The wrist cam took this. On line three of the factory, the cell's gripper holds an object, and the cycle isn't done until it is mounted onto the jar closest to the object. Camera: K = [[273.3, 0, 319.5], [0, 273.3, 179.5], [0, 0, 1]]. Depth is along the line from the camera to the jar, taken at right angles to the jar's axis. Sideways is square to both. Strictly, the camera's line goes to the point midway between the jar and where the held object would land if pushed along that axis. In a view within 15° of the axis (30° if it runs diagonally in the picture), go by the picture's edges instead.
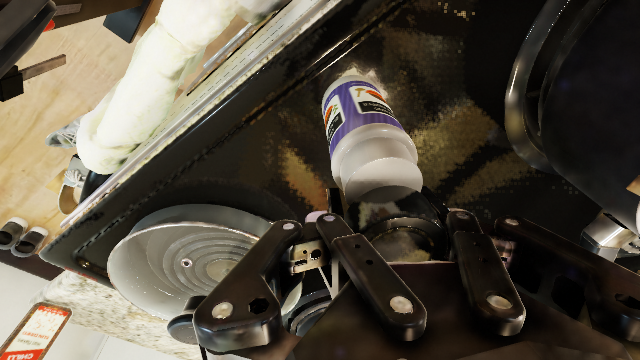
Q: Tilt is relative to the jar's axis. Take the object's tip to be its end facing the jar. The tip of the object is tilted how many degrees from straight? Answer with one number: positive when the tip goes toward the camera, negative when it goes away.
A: -6°
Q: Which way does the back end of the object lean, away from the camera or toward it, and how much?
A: Toward the camera, 6 degrees.
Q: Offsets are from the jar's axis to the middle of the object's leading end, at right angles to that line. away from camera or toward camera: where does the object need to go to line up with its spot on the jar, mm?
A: toward camera, 16 mm
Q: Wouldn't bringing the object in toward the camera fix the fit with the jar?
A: Yes
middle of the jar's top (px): (383, 190)
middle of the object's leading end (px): (387, 221)
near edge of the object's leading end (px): (375, 188)
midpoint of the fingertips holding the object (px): (374, 200)
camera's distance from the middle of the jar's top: 13.8 cm
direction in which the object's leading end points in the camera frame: [-0.02, -0.53, 0.85]
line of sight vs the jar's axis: 43°
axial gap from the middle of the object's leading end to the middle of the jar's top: 6 mm
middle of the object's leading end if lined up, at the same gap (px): (386, 198)
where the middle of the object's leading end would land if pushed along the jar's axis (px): (384, 212)
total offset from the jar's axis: 16 mm
